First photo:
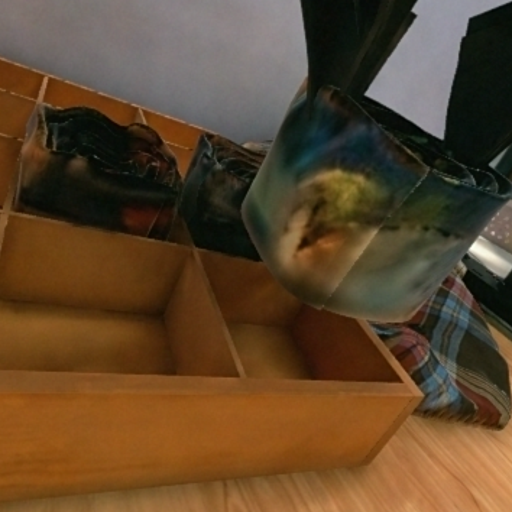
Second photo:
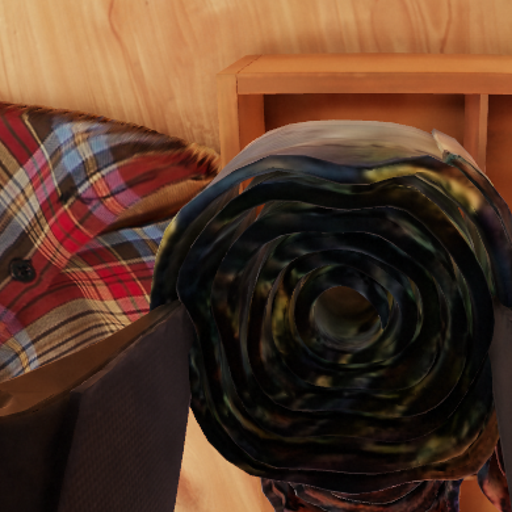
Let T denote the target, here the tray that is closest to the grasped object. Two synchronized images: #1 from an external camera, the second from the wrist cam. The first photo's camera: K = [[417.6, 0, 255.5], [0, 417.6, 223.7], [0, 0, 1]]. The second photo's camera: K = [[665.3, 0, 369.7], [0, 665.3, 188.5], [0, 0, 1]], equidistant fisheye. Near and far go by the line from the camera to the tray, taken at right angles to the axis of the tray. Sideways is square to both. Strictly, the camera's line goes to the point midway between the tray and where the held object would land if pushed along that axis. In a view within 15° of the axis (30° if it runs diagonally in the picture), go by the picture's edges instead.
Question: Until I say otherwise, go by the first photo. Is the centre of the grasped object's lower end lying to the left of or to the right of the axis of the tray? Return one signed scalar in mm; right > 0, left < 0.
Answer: -0.7
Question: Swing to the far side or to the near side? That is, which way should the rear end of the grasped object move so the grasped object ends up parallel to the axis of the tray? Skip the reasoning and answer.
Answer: Far side
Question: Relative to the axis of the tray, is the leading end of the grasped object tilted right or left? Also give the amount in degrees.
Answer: Left, 3°
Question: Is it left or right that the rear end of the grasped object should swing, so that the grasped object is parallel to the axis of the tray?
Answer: Left
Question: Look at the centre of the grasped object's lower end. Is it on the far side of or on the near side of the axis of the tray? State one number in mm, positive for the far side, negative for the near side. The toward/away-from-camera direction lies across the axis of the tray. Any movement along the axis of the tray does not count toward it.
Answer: 0.3
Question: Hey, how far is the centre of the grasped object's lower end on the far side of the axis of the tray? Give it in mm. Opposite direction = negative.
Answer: 0.3
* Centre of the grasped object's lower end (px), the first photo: (325, 254)
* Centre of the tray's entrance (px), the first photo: (293, 312)
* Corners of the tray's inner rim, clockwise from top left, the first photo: (196, 249), (320, 273), (404, 384), (247, 379)
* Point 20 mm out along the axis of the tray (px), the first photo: (313, 279)
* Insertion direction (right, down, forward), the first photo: [-0.41, 0.84, 0.36]
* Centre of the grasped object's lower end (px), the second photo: (354, 251)
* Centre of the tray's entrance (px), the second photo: (359, 209)
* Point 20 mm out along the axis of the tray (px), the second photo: (356, 231)
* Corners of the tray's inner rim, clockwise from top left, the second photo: (236, 93), (481, 92), (470, 313), (252, 310)
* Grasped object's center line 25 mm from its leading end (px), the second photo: (351, 282)
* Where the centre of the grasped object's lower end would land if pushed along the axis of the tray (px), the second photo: (359, 211)
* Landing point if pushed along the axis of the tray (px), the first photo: (292, 311)
